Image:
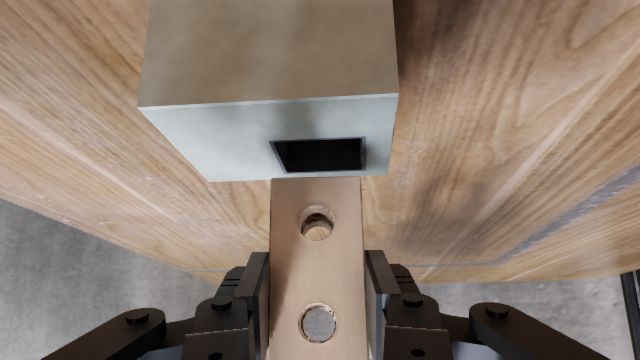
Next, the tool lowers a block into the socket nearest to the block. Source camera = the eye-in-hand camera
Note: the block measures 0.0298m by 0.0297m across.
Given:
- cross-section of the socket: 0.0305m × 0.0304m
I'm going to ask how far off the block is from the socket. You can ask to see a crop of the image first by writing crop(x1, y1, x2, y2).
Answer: crop(120, 20, 460, 360)
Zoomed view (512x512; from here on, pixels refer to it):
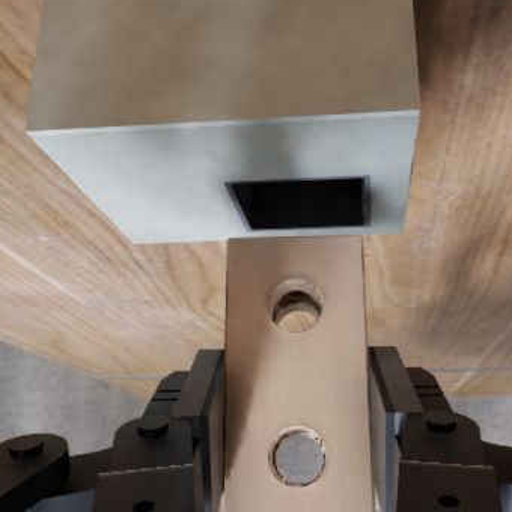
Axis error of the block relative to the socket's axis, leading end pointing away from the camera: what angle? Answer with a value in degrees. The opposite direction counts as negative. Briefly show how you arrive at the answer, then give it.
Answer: If it were straight, the block would be seen about 72° from end-on
It's seen about 73° from end-on
Its tail end leans 73 - 72 = 1° away from the camera, so its leading end points toward the camera
Answer: -1
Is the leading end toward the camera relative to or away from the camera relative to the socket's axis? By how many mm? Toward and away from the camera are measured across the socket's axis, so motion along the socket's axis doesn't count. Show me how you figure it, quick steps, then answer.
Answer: Leading end at (296, 255), socket at (302, 206)
Gap along the axis ≈ 13.2 mm
Pushed straight in, it lands at (296, 204)
Its miss has a component of 2.3 px toward the camera
Scale that way ≈ 1.55 px/mm
Offset = 2.3 / 1.55 = 1.5 mm
Answer: 1.5 mm toward
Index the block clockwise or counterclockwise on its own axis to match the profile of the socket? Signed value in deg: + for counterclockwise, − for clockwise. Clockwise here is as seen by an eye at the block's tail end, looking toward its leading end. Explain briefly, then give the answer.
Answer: Across its leading end, its midline runs from (234, 256) to (359, 254)
Matched to the socket, that would run from (234, 258) to (359, 253)
So it's rolled about 4° clockwise
Answer: 4
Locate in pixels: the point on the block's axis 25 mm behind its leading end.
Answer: (298, 361)
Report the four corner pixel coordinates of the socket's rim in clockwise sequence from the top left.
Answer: (230, 184), (364, 177), (365, 225), (251, 230)
